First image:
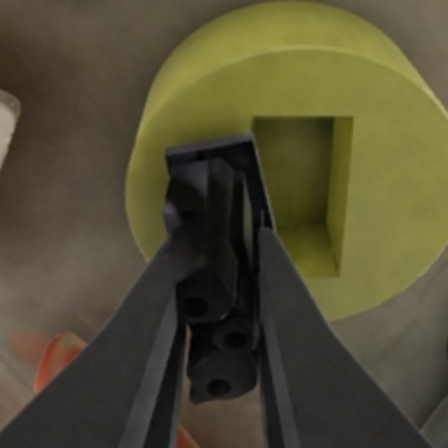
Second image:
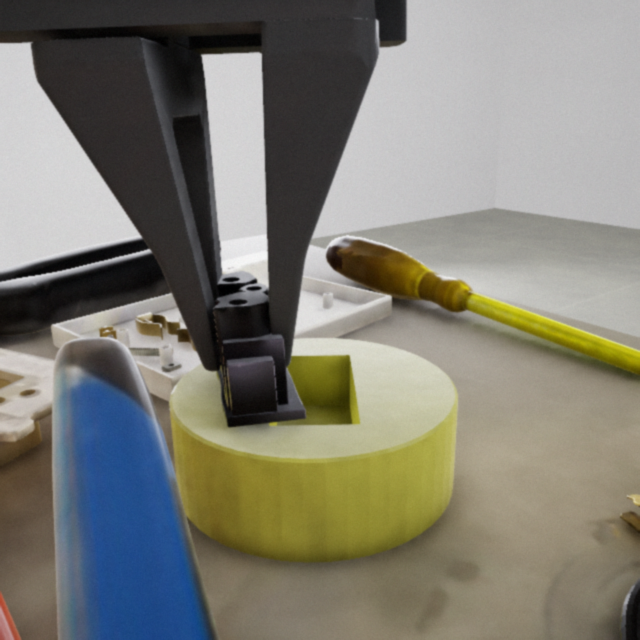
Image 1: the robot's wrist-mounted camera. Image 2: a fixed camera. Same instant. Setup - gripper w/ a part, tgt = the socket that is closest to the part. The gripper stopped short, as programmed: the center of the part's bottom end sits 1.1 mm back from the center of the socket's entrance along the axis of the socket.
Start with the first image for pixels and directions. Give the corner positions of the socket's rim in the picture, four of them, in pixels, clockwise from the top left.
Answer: (249, 116), (355, 115), (339, 277), (246, 279)
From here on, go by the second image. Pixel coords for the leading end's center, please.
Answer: (255, 387)
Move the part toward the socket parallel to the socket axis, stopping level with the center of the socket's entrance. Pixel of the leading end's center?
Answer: (255, 391)
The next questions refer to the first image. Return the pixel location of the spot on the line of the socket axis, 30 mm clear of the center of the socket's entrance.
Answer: (322, 336)
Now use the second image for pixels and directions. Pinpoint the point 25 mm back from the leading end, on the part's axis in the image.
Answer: (251, 294)
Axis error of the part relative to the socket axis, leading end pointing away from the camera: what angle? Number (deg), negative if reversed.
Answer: +1
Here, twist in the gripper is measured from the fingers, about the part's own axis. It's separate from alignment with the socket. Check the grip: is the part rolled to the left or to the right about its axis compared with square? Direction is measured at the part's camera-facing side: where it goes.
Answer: Right
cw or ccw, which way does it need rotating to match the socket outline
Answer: cw
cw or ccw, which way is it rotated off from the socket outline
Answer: ccw
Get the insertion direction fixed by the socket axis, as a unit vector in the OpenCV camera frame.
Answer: [0.02, 0.95, 0.32]
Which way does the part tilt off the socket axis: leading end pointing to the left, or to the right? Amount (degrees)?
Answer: 0°
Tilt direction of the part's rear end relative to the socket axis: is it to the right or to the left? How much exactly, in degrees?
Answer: 0°
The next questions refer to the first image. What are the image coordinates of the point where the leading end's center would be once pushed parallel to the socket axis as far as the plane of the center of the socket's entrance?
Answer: (228, 212)
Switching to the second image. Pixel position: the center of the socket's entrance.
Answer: (313, 386)
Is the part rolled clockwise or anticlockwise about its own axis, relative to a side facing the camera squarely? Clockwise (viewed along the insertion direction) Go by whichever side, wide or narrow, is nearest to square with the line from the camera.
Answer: Anticlockwise
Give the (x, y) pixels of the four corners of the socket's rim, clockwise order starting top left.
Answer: (276, 356), (350, 355), (360, 424), (266, 425)
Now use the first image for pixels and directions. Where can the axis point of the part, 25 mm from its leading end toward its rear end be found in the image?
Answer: (229, 327)
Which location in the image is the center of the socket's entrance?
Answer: (297, 202)
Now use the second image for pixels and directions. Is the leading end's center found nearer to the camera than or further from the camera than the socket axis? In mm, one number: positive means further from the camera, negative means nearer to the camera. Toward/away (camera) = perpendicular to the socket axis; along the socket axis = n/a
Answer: -1.6
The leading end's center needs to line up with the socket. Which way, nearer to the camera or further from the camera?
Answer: Further
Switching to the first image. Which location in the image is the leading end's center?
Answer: (228, 216)
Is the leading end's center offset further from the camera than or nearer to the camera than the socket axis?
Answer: Further
